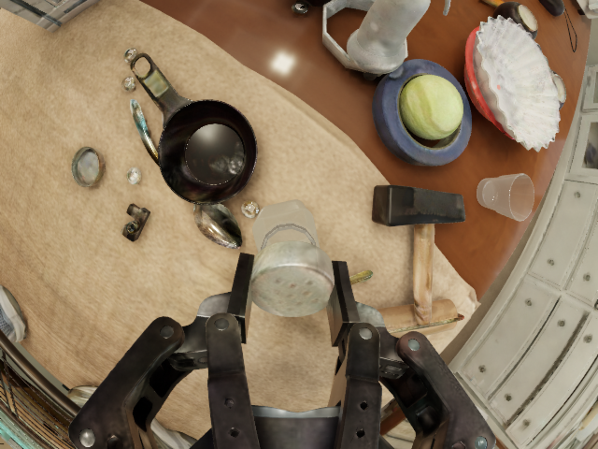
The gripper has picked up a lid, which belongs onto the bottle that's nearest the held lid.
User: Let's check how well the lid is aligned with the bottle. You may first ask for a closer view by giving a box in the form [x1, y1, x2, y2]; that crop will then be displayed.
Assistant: [190, 190, 350, 350]
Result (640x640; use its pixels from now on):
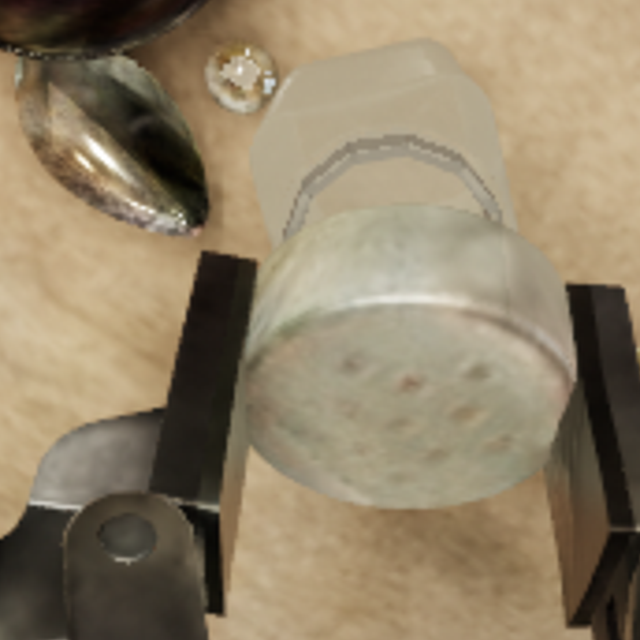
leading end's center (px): (406, 321)
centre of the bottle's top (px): (395, 256)
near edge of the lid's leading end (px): (378, 196)
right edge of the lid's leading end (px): (569, 308)
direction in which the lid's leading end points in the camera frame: [-0.02, -0.59, 0.80]
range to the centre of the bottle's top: 16.6 cm
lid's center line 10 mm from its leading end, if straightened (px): (410, 351)
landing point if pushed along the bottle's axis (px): (394, 246)

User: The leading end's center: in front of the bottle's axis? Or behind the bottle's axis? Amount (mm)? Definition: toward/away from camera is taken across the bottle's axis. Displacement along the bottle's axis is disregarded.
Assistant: in front, 1.6 mm

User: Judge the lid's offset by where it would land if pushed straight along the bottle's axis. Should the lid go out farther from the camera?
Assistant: Yes

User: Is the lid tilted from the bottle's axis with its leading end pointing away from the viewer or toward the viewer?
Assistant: toward
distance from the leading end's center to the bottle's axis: 1.6 mm
